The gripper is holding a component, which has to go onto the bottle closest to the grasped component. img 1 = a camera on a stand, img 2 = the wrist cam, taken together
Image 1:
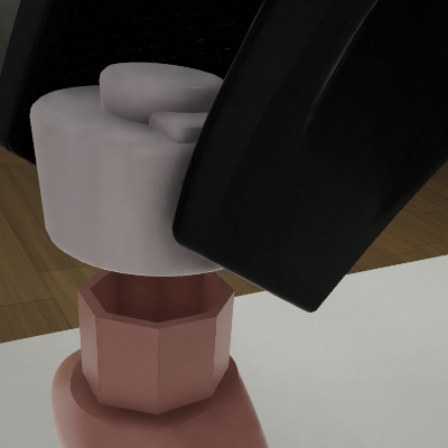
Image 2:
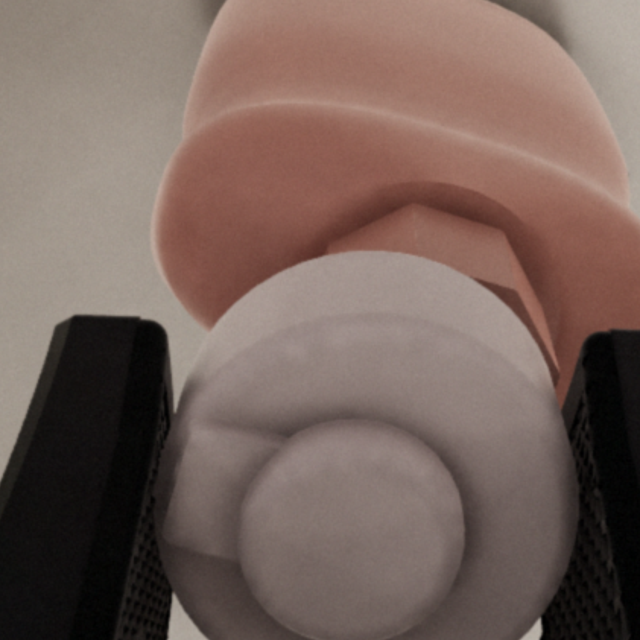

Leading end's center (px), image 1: [166, 229]
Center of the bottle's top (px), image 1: [158, 289]
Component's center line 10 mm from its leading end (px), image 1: [164, 149]
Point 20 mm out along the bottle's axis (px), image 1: [160, 146]
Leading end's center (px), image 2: [370, 423]
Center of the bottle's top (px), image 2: [428, 385]
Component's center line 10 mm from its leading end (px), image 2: [369, 488]
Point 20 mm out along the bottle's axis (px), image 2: [438, 521]
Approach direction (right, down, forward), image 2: [-0.08, -0.32, 0.94]
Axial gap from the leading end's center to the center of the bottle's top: 11 mm
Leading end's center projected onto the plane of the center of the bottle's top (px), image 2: [371, 355]
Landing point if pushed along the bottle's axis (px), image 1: [165, 307]
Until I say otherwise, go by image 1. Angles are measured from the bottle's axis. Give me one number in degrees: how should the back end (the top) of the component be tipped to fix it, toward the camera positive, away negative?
-2°
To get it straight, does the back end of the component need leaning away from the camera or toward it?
Away from the camera
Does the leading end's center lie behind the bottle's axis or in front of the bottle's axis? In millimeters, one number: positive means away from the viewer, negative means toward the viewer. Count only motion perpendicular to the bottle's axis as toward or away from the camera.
-5
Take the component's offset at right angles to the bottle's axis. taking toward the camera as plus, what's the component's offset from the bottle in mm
+5 mm
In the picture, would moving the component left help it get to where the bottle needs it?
Yes
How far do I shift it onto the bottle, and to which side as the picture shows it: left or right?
1 mm to the left
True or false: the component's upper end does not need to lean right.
false
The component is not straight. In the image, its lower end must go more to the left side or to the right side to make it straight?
left
